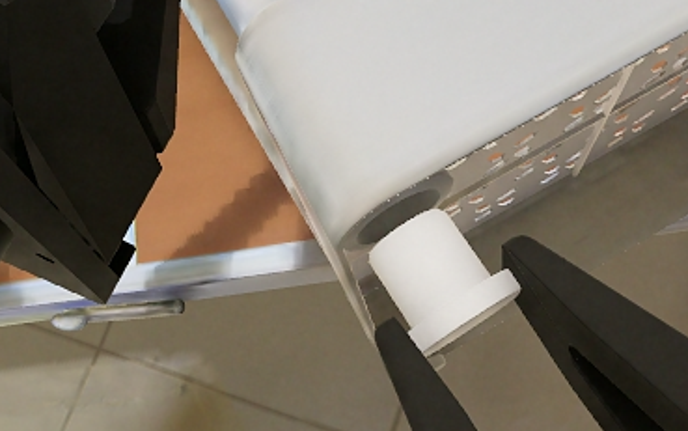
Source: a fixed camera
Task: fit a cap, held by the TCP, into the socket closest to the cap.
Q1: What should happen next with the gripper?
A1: Swing the cap's rear end 3° to the left and 3° nearer to the camera, pivoting on its leading end. Then push it straight in.
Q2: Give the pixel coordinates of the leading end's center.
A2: [404, 232]
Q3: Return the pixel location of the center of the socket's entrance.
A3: [398, 216]
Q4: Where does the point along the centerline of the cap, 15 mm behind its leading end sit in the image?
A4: [463, 321]
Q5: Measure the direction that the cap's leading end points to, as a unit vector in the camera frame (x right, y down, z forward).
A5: [-0.54, -0.82, 0.21]
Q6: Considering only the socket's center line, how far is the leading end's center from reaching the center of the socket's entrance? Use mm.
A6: 2.6 mm
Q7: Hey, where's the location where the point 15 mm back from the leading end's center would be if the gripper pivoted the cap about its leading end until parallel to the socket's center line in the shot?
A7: [459, 323]
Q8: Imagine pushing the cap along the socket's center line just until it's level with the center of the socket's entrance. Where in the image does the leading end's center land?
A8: [395, 217]
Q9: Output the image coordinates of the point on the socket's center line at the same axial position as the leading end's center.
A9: [407, 231]
